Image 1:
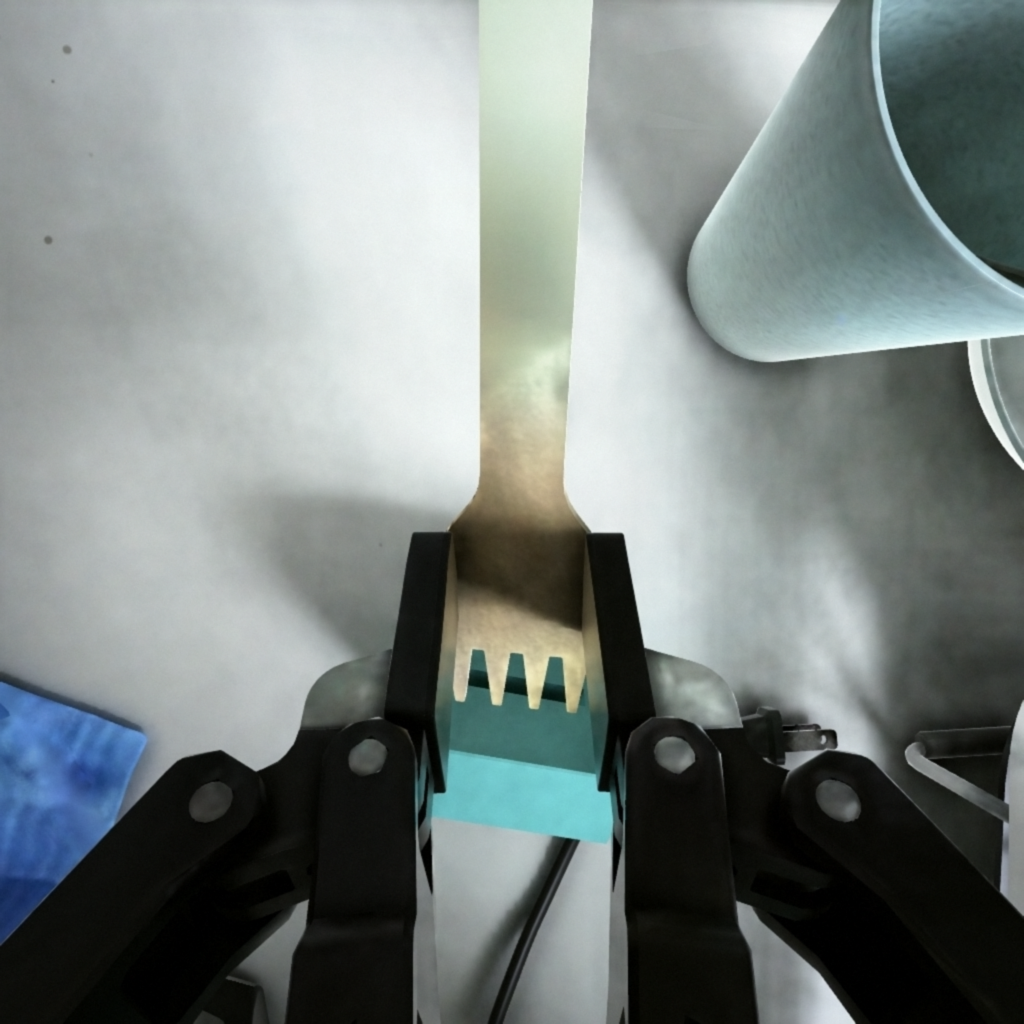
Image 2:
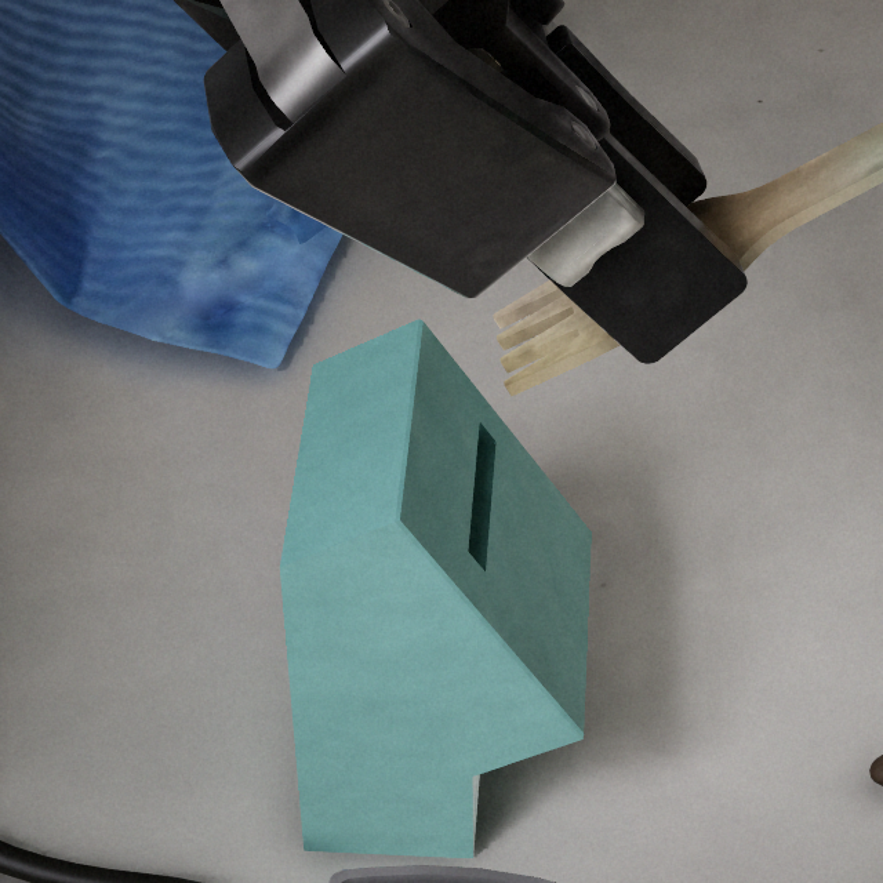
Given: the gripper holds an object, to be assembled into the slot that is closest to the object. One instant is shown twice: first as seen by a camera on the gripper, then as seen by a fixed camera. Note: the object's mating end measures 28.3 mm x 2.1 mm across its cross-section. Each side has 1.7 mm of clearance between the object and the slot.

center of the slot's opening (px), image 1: (521, 686)
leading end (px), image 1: (515, 703)
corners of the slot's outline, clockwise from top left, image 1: (458, 666), (583, 689), (585, 706), (456, 683)
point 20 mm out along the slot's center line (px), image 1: (542, 625)
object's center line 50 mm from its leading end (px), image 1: (521, 485)
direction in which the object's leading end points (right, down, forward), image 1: [-0.02, 0.87, 0.49]
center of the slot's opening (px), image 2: (482, 494)
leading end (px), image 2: (501, 354)
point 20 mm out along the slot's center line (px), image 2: (584, 454)
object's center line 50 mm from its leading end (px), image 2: (772, 210)
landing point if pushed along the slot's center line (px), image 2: (416, 390)
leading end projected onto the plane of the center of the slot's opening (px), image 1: (497, 756)
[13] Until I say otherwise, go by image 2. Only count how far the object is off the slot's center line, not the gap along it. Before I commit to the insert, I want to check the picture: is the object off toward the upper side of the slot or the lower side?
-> It's off toward the upper side in the picture.
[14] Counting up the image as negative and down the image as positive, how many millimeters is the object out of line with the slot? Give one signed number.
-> -21 mm
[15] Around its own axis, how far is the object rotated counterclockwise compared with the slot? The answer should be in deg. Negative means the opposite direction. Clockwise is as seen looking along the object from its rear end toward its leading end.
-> -6.8
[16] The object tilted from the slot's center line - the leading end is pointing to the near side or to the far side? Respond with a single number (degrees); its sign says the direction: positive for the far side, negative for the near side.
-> -11.5
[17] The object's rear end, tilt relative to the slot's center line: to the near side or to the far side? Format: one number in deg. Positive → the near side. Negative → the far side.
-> -11.5
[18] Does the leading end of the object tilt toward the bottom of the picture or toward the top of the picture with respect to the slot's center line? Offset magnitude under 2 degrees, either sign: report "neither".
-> down
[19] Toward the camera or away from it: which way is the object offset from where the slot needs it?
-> Toward
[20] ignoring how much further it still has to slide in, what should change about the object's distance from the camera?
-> make it farther
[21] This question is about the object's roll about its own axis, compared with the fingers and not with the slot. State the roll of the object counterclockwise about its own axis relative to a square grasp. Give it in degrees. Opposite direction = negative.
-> -7.0
